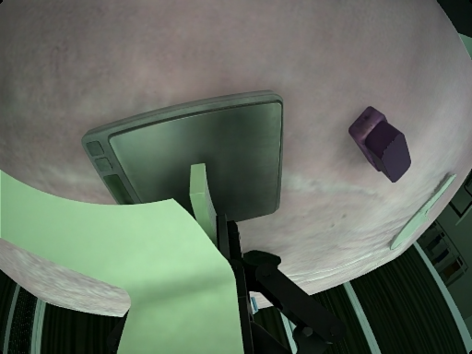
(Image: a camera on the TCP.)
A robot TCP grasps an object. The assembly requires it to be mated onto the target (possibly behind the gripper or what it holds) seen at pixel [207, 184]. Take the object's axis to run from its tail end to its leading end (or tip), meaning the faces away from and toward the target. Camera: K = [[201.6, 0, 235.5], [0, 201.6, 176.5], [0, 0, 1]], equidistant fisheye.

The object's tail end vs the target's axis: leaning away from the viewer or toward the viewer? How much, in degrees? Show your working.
If it were straight, the object would be seen about 48° from end-on
It's seen about 56° from end-on
Its tail end leans 56 - 48 = 8° away from the viewer, so its leading end points toward the viewer
=> away, 8 degrees
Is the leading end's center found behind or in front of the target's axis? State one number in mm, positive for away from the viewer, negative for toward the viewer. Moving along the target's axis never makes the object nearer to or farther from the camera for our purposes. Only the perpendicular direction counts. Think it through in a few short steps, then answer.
Leading end at (208, 204), target at (207, 184)
Gap along the axis ≈ 10.1 mm
Pushed straight on, it lands at (206, 194)
Its miss has a component of 10.0 px away from the viewer
Scale that way ≈ 1.09 px/mm
Offset = 10.0 / 1.09 = 9.2 mm
=> 9.2
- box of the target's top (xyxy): [104, 99, 284, 237]
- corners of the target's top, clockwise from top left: (104, 136), (284, 99), (276, 214), (160, 237)
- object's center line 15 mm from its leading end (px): (209, 225)
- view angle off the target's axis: 42 degrees
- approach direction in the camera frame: [-0.20, -0.63, 0.75]
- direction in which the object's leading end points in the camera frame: [-0.11, -0.75, 0.66]
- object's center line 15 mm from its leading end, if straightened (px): (210, 223)
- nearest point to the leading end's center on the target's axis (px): (208, 194)
